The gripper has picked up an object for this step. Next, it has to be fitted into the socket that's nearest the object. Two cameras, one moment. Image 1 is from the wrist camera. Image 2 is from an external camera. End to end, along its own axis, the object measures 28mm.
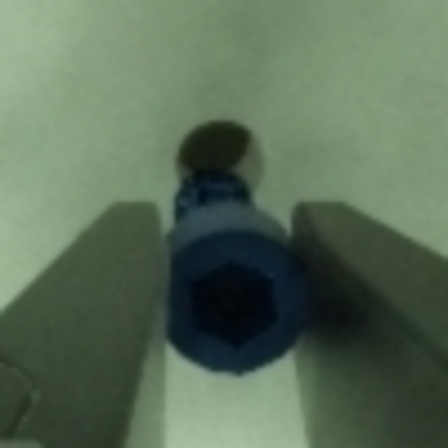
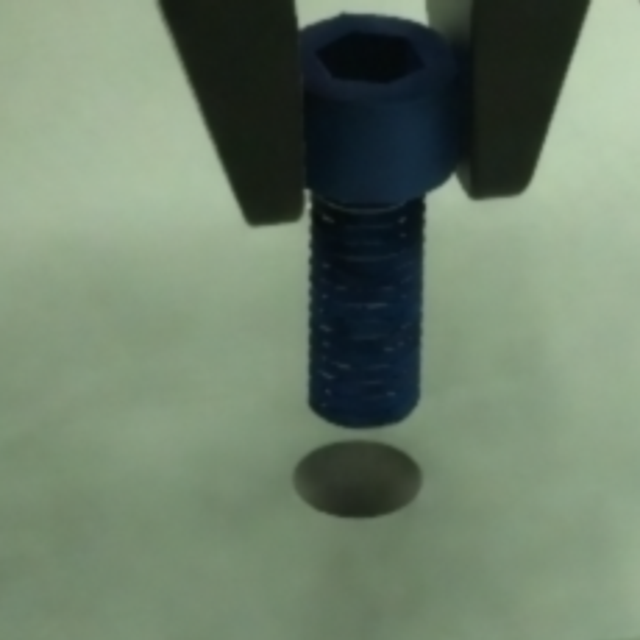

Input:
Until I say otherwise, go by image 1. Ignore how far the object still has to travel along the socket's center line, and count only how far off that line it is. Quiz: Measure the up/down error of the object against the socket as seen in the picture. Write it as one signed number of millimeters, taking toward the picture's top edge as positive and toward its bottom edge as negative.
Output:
-3.2 mm
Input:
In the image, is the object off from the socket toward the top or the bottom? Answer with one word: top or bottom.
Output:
bottom
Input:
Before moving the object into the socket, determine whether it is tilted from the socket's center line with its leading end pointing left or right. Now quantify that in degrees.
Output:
right, 1°
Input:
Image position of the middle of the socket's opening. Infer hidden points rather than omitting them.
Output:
[220, 163]
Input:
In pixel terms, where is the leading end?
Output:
[212, 204]
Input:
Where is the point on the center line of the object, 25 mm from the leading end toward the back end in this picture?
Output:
[231, 291]
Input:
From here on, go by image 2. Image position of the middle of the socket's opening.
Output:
[357, 478]
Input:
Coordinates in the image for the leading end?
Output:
[364, 402]
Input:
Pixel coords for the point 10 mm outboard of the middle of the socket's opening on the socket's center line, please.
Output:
[357, 362]
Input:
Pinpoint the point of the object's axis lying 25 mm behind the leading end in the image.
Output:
[369, 93]
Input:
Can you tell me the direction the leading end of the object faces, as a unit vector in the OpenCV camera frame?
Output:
[-0.07, 0.78, 0.62]
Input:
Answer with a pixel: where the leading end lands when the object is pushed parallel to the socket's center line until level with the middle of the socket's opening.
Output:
[363, 449]
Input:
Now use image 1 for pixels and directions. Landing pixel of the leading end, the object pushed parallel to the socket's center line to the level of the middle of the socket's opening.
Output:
[209, 194]
